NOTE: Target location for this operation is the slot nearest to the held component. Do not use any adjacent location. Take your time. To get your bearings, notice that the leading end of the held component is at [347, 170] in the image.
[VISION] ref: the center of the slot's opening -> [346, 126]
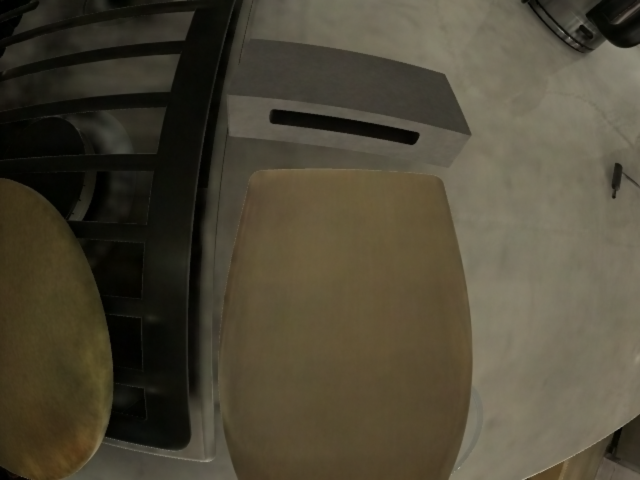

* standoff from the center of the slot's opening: 39.4 mm

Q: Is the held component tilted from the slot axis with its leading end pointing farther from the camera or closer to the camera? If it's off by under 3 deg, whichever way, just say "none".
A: none

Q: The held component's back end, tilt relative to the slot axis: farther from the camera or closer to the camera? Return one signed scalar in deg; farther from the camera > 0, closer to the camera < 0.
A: +1
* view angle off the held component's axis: 49 deg
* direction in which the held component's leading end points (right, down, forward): [0.04, -0.88, 0.47]

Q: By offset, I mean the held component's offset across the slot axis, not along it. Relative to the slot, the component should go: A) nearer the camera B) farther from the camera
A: B

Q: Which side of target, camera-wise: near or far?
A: Near.
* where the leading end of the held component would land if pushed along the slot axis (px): [344, 96]
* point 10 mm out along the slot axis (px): [347, 142]
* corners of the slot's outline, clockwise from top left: [269, 108], [421, 133], [414, 145], [268, 123]

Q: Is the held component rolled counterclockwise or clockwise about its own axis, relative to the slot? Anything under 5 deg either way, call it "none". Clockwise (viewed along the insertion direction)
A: counterclockwise

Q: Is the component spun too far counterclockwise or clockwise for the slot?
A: Counterclockwise
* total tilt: 1 deg
